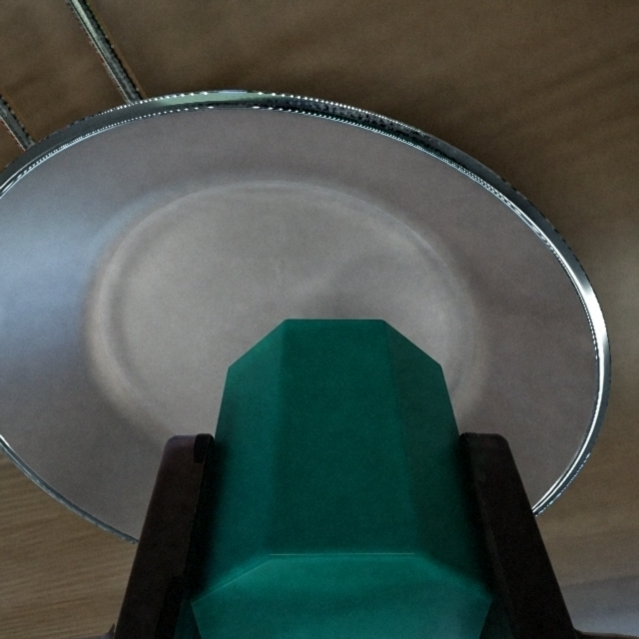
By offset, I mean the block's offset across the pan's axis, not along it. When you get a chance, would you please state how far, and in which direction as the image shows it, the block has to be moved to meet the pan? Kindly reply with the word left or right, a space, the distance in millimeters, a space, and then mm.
left 11.7 mm
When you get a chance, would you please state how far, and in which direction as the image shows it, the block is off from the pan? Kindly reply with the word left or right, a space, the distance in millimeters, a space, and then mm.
right 11.7 mm
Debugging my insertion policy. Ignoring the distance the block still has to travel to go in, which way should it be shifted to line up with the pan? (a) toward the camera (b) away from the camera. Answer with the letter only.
b
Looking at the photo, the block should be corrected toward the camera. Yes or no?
No
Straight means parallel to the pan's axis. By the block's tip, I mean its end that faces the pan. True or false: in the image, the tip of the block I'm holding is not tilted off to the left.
False
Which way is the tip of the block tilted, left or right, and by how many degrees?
Left, 5 degrees
